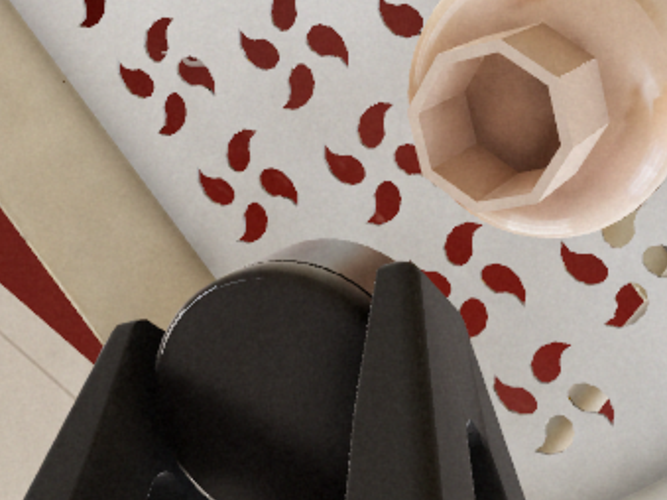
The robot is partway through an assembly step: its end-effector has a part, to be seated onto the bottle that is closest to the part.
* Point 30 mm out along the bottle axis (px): x=383, y=192
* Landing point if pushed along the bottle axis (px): x=439, y=271
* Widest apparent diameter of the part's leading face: 241 px
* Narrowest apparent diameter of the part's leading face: 217 px
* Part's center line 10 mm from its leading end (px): x=301, y=383
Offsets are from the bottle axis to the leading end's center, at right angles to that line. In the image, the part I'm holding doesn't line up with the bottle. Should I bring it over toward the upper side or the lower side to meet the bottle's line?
upper
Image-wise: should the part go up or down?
Up
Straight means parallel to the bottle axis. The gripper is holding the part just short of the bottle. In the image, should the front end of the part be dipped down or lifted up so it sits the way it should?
up
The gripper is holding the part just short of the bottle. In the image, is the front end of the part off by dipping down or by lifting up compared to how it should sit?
down
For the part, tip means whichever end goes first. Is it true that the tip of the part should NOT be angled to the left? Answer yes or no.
yes
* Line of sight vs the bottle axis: 24 deg
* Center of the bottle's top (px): x=487, y=129
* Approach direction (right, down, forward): [0.44, -0.35, 0.83]
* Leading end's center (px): x=334, y=357
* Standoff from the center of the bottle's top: 30.0 mm
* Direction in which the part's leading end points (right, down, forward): [0.32, -0.24, 0.92]
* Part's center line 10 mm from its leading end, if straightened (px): x=289, y=393
